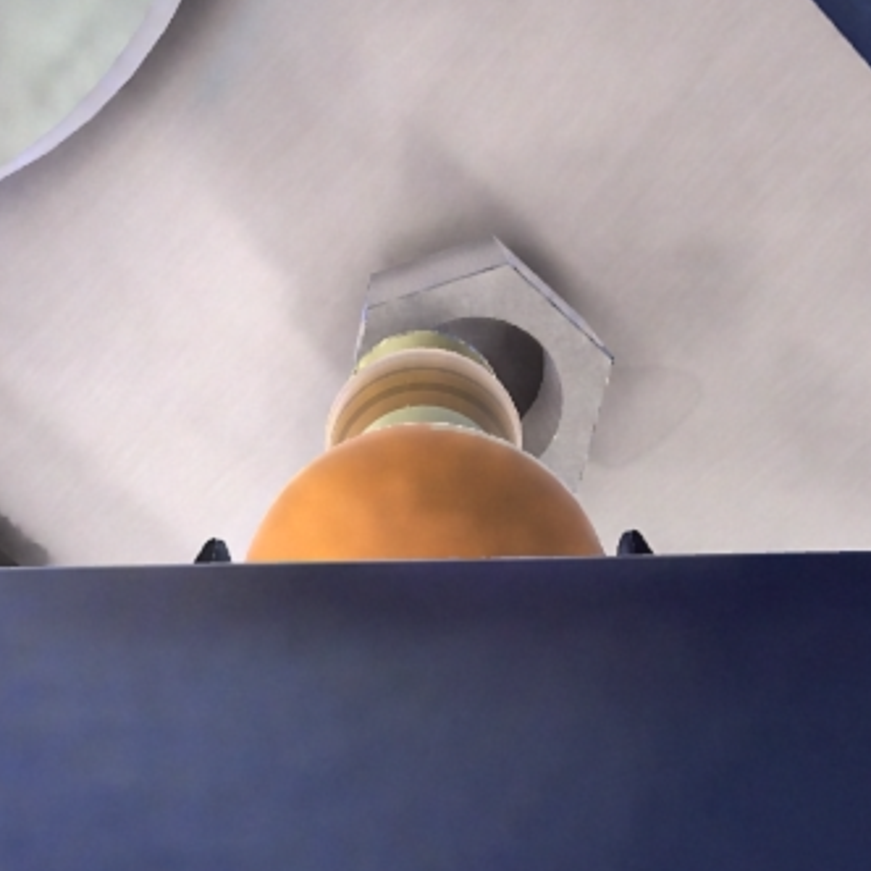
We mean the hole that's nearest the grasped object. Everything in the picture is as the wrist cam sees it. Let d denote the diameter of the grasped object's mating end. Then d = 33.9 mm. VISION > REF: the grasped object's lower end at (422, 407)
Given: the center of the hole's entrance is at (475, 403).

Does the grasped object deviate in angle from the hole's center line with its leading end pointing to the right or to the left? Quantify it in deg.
1° right
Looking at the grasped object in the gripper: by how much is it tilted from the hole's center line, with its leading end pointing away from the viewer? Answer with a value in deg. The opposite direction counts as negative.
-1
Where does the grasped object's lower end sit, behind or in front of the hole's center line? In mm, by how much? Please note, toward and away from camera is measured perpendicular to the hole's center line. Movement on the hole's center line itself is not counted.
3.1 mm in front
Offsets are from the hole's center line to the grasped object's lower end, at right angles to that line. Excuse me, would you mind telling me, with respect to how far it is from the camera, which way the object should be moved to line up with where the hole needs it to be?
Farther from the camera
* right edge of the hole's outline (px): (562, 389)
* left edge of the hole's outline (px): (388, 417)
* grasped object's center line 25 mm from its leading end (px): (423, 450)
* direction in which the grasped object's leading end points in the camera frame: [0.00, -0.33, 0.94]
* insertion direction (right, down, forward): [-0.02, -0.32, 0.95]
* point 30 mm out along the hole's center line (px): (486, 451)
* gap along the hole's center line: 7.5 mm
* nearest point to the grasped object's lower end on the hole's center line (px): (477, 414)
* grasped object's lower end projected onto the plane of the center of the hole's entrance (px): (422, 396)
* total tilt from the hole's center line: 1°
